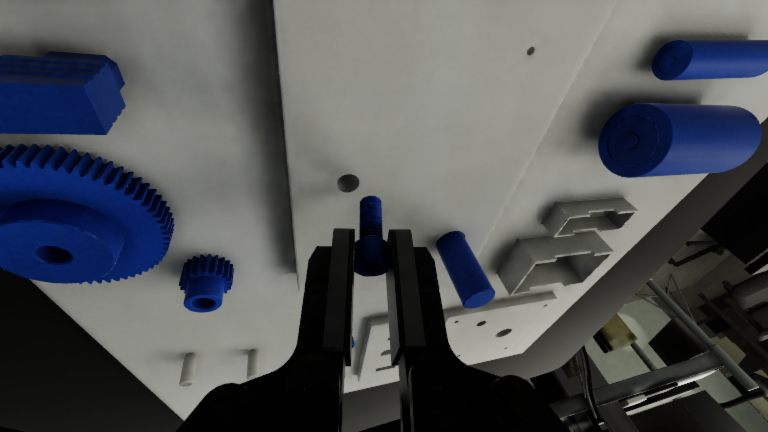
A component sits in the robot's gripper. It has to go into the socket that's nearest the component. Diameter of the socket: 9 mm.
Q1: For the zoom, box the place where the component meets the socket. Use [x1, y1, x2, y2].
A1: [290, 130, 440, 280]
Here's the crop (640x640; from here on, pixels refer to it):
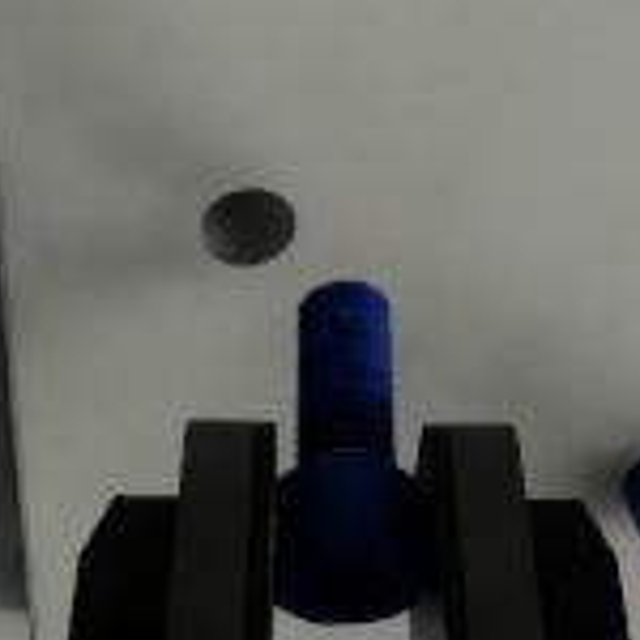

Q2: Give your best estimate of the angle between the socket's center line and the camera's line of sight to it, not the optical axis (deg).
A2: 40

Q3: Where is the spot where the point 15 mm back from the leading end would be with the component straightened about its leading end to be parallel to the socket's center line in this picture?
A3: (383, 430)

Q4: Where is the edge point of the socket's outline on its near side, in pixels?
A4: (235, 192)

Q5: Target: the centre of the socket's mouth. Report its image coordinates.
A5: (247, 229)

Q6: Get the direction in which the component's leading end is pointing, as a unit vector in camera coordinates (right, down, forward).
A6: [-0.04, -0.78, 0.62]

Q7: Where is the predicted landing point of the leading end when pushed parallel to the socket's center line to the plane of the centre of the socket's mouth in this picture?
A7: (319, 231)

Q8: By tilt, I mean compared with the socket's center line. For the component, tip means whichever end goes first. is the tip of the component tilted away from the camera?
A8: no

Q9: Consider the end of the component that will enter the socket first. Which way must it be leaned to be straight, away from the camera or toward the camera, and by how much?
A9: Away from the camera, 4°

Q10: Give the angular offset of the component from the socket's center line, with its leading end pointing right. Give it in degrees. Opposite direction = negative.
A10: 13

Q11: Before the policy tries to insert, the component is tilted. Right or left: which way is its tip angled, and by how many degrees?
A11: Right, 13 degrees

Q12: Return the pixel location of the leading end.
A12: (344, 308)

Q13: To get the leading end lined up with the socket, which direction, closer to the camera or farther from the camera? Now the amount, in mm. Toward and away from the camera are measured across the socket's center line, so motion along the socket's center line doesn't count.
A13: 2.7 mm closer

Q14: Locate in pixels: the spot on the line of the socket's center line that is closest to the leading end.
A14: (268, 307)
